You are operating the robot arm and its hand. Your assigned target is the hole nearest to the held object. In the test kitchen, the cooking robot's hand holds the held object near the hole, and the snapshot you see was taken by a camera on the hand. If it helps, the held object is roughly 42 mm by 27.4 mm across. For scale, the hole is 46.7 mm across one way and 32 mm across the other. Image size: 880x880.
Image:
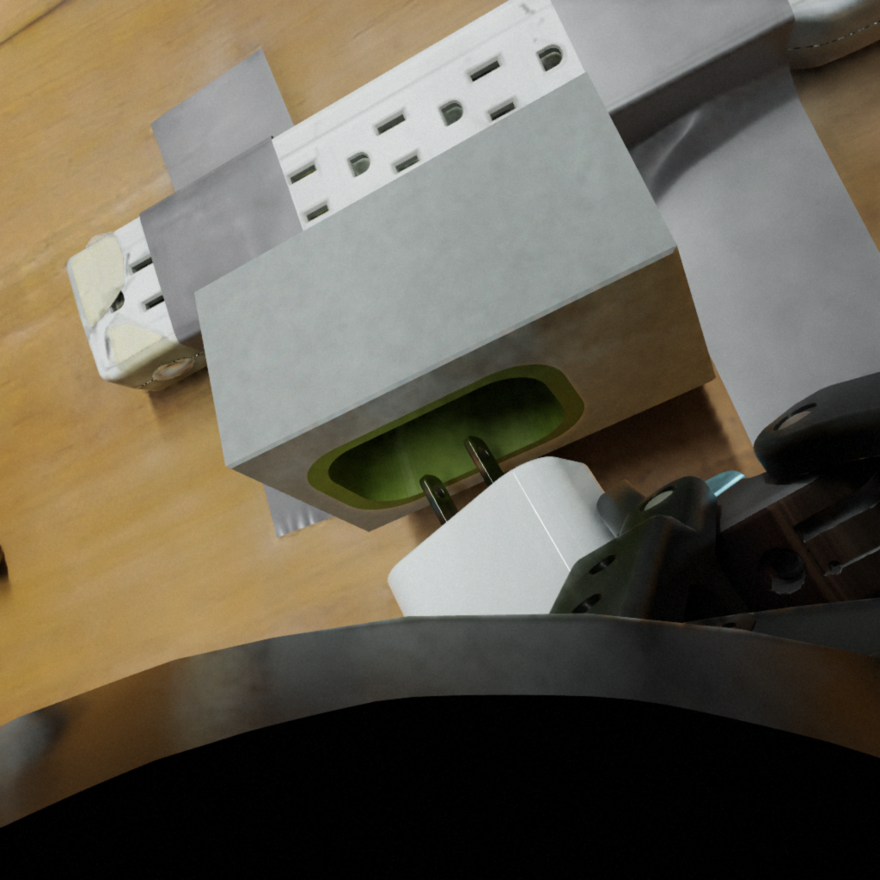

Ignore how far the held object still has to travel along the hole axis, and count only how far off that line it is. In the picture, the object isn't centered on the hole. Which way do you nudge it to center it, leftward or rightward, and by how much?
Rightward, 0.6 mm
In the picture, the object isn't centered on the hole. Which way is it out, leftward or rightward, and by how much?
Leftward, 0.6 mm
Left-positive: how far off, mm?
0.6 mm
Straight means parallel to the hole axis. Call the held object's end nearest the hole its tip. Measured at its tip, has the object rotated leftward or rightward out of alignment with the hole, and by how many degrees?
Leftward, 11°
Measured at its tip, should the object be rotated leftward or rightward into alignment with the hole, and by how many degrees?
Rightward, 11°
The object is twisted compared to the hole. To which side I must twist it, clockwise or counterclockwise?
Clockwise
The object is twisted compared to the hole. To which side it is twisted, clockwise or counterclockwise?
Counterclockwise
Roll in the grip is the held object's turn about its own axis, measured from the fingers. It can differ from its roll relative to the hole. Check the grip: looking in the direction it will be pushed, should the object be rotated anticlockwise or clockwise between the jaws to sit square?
It should be rotated clockwise between the jaws.
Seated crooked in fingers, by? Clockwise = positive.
-17°
